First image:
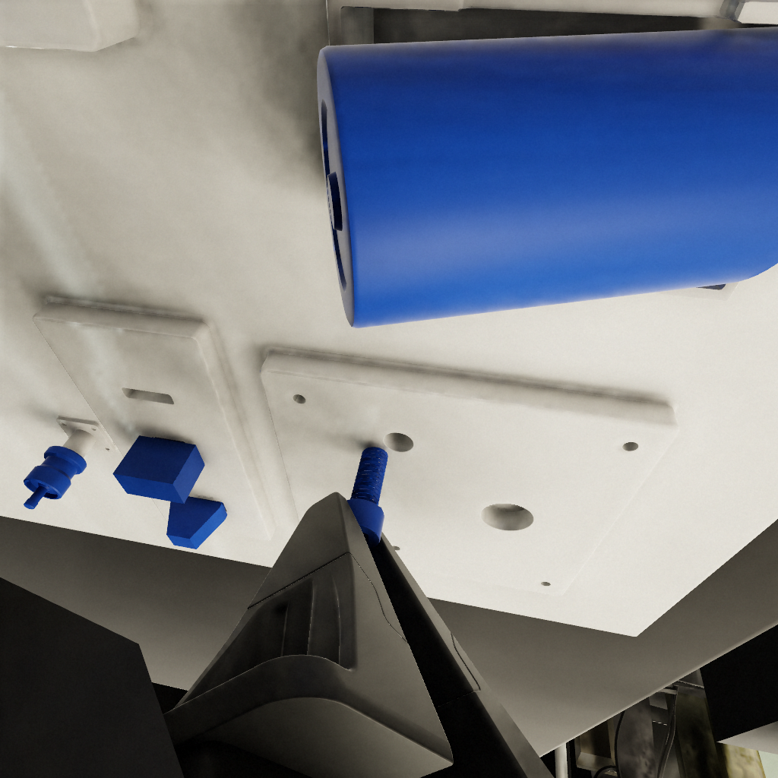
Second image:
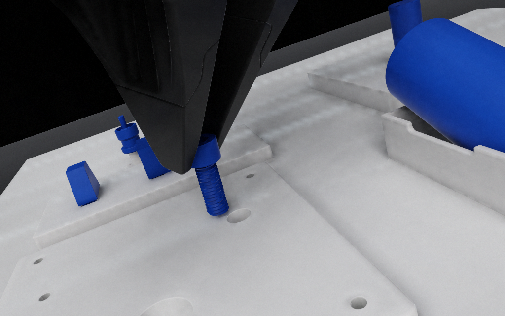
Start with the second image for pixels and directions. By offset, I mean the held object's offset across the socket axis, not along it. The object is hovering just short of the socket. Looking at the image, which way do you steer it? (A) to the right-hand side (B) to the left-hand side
A
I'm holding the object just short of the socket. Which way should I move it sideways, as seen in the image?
Right.
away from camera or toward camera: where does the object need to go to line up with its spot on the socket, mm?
toward camera, 6.3 mm
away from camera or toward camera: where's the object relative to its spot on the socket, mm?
away from camera, 6.3 mm
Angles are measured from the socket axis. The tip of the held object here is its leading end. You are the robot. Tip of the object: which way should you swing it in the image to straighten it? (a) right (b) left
a
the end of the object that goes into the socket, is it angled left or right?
left
